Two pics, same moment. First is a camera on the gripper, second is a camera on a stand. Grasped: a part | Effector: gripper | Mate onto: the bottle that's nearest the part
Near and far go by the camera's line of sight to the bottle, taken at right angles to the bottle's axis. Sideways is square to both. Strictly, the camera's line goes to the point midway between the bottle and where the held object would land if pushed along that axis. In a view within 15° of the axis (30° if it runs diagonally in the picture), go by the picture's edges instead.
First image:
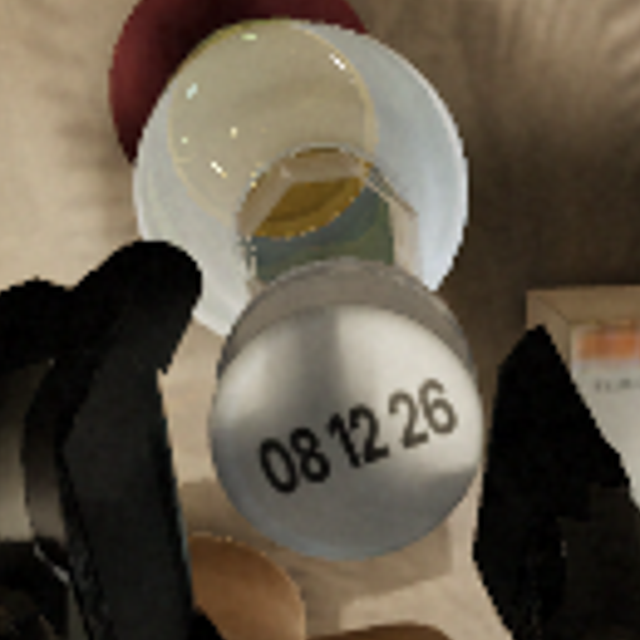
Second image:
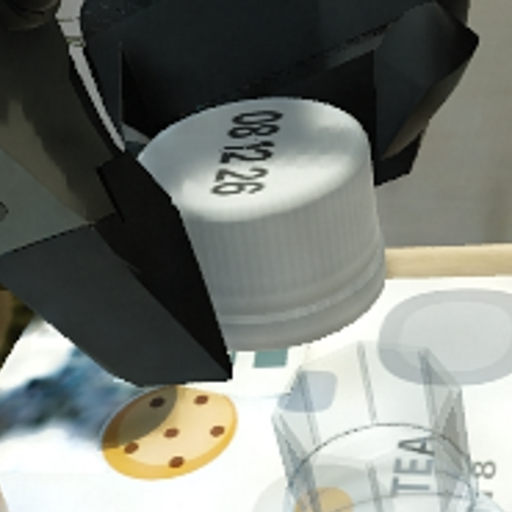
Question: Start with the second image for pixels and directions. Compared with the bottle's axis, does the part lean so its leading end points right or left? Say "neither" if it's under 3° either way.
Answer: left

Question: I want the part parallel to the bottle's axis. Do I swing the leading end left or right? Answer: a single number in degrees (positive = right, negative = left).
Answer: 4

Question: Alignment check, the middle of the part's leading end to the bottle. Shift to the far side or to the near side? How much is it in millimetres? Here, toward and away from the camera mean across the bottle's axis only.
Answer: near side, 6.9 mm

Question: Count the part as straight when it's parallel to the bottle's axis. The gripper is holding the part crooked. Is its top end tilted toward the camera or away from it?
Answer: away

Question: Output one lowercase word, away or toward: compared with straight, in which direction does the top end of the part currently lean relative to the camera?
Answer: away

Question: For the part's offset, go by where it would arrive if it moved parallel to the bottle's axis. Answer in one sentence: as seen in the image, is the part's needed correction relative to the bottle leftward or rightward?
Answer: Its needed correction is rightward.
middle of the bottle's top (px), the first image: (334, 260)
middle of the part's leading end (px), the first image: (346, 380)
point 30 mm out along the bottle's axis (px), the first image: (362, 316)
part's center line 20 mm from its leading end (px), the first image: (347, 437)
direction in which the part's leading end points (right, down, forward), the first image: [-0.04, -0.32, 0.94]
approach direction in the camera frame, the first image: [-0.16, -0.33, 0.93]
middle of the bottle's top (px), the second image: (364, 401)
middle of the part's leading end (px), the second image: (269, 288)
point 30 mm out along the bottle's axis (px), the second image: (330, 226)
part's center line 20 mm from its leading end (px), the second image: (250, 154)
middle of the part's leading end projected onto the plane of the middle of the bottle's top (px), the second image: (292, 384)
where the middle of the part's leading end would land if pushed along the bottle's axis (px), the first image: (332, 340)
